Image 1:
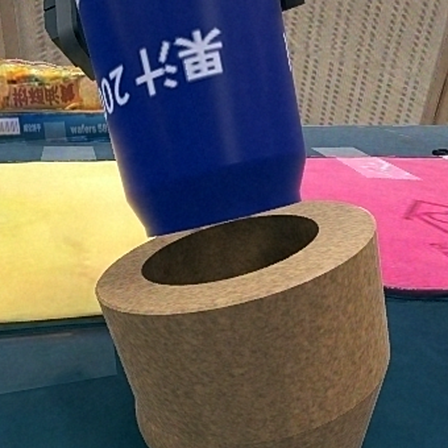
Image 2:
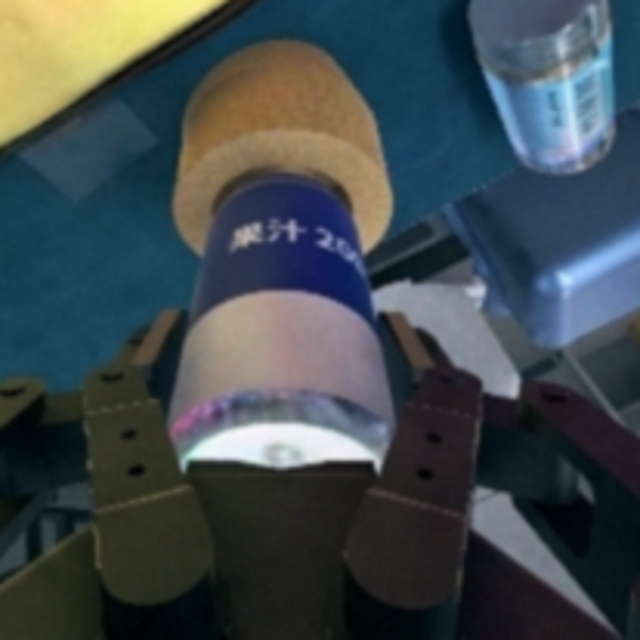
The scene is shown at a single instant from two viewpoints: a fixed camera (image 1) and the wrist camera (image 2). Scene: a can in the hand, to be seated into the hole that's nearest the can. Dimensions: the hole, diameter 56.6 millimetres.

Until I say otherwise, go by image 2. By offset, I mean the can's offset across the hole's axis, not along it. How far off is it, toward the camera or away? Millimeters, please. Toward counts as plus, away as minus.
+2.6 mm
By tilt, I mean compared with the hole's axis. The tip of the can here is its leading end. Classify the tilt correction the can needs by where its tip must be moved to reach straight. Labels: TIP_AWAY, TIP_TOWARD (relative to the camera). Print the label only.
TIP_TOWARD
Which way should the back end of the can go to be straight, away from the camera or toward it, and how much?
Away from the camera, 12.6 degrees.
